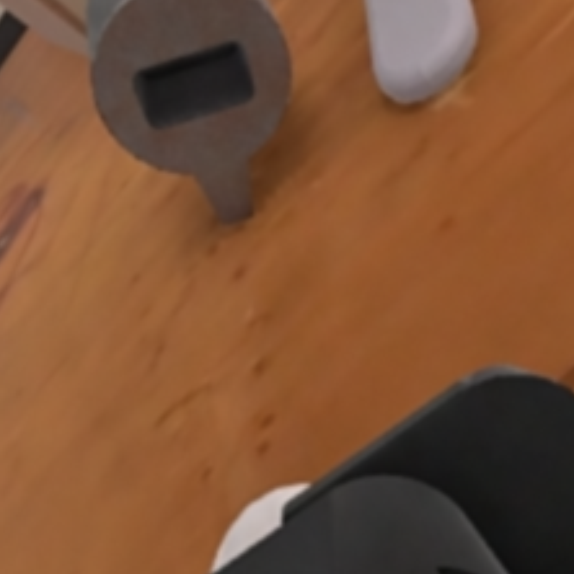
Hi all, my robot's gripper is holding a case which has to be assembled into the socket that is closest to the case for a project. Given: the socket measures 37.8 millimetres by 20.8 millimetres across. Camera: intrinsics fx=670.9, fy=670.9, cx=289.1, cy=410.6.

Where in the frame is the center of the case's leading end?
(263, 504)
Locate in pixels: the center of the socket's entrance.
(195, 87)
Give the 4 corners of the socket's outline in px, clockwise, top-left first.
(127, 73), (242, 37), (257, 99), (151, 133)
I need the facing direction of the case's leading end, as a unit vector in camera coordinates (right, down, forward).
[-0.49, -0.78, 0.38]
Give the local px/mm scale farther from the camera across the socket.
3.1
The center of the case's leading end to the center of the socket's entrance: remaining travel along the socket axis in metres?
0.156 m
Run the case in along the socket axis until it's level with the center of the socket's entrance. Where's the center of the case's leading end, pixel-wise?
(172, 93)
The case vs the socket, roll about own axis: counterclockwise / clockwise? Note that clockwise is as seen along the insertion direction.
clockwise
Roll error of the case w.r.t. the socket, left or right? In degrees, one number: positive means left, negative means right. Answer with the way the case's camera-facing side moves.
-27
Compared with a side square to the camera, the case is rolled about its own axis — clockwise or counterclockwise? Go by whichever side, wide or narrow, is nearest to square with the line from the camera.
clockwise
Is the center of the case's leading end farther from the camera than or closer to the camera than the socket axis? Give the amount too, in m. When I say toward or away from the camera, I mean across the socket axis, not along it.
0.001 m farther
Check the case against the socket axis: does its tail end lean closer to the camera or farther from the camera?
farther
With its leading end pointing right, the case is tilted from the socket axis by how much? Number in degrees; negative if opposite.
-16
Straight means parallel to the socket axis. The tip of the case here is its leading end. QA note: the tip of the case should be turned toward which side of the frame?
Right
